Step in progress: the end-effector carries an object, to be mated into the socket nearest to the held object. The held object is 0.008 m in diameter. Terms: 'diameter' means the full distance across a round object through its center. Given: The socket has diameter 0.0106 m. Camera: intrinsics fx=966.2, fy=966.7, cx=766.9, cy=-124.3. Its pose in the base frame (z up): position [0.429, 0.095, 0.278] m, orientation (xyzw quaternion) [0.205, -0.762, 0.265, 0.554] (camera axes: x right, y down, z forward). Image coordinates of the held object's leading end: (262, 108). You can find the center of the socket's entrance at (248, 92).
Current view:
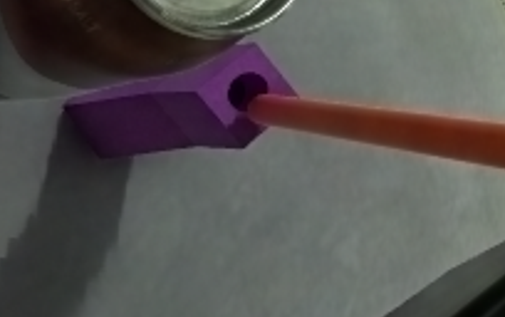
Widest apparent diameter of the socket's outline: 42 px
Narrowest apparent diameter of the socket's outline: 38 px
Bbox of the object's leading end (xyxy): [246, 93, 278, 124]
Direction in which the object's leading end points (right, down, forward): [-0.71, 0.11, 0.69]
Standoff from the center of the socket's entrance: 4.0 mm
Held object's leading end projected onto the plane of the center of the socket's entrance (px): (256, 109)
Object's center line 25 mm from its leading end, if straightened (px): (306, 108)
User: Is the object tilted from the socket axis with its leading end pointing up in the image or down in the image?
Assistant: Up
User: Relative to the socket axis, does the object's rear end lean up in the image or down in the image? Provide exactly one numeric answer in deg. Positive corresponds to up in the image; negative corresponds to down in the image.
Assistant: -3
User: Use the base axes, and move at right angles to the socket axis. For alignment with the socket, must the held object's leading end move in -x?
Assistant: No
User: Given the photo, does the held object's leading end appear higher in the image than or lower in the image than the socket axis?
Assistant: Lower
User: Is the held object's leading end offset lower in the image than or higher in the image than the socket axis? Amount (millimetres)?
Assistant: 4.5 mm lower
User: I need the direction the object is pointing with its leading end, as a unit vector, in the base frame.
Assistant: [-0.36, -0.34, -0.87]
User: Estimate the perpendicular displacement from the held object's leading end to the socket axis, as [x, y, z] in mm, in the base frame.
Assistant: [4.0, -3.2, -0.5]
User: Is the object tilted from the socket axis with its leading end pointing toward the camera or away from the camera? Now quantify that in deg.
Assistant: 5° away
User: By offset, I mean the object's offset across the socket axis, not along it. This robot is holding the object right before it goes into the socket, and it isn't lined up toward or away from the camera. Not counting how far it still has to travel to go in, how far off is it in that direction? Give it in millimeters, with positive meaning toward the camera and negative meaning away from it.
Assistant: -2.4 mm
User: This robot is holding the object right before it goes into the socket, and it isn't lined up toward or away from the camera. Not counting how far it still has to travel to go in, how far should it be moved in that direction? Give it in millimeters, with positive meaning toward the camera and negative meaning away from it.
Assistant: +2.4 mm
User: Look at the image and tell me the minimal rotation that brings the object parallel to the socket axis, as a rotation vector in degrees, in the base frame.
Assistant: [5, -3, -1]
